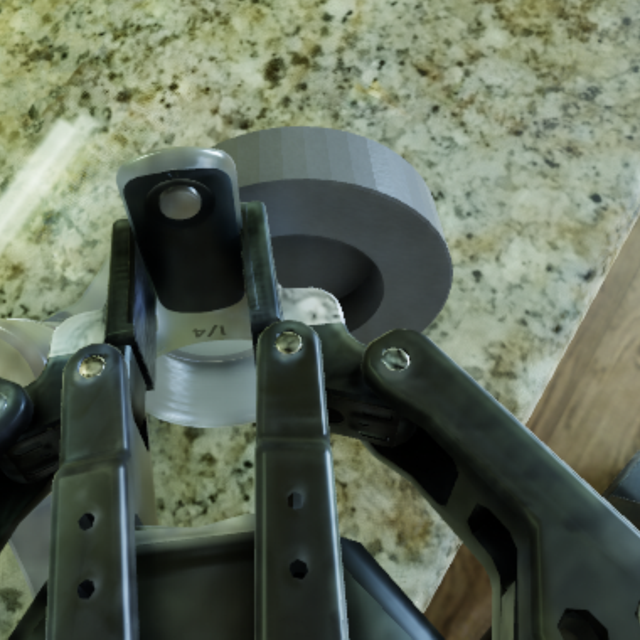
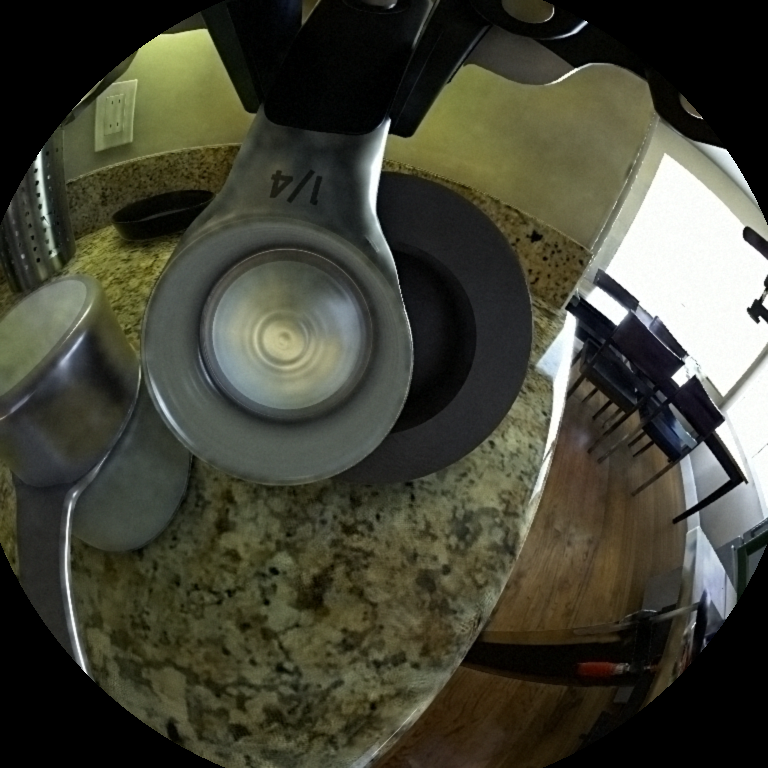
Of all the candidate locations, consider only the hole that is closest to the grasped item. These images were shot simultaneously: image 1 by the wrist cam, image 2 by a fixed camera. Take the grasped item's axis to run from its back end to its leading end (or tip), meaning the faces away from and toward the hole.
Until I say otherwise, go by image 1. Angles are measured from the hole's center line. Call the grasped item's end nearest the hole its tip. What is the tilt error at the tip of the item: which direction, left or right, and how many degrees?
Left, 6°
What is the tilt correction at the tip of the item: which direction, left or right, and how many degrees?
Right, 6°
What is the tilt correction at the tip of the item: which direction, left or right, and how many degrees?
Right, 6°
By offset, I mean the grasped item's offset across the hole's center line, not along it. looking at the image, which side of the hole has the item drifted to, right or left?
left
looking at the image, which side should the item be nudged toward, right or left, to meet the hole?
right
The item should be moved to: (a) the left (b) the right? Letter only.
b
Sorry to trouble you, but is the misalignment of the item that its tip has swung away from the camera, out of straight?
No
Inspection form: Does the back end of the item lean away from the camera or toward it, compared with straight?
The back end leans 2° away from the camera.
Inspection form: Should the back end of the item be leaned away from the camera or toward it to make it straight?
The back end should be leaned 2° toward the camera.
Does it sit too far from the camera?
Yes.
